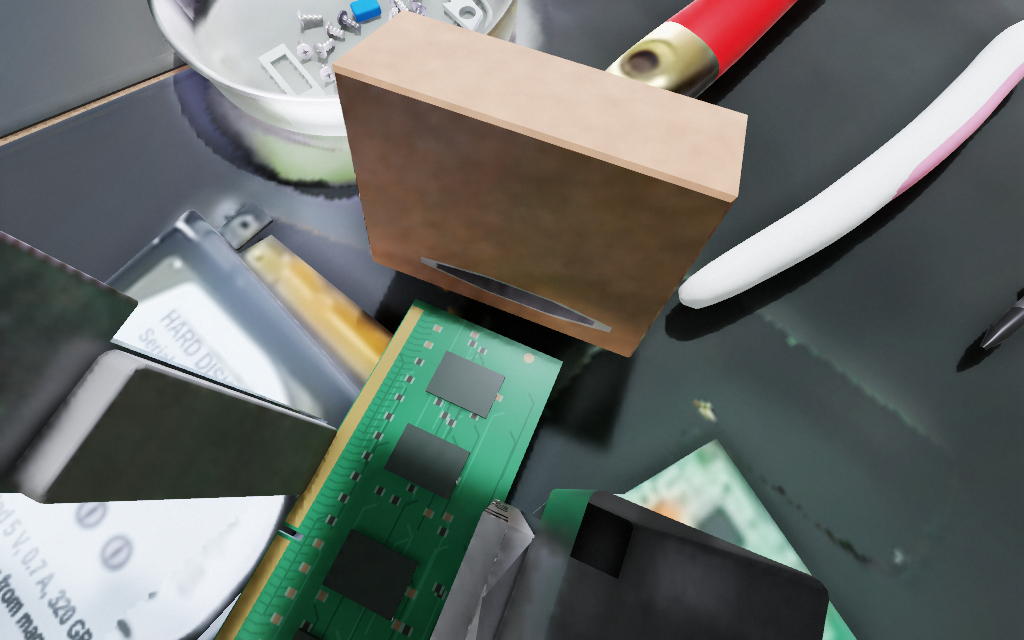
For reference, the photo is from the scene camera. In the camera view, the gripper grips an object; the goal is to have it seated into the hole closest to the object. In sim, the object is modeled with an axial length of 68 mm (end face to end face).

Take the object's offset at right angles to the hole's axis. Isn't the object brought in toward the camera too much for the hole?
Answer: No
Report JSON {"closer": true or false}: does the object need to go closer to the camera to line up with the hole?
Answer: {"closer": true}
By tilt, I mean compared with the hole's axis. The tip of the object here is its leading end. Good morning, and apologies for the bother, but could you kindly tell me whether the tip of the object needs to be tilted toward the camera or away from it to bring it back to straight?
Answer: Away
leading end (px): (487, 330)
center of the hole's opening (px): (513, 294)
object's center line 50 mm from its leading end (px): (340, 622)
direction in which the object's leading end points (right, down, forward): [0.41, -0.84, 0.37]
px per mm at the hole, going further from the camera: 3.3
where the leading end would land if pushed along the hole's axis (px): (499, 305)
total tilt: 12 deg
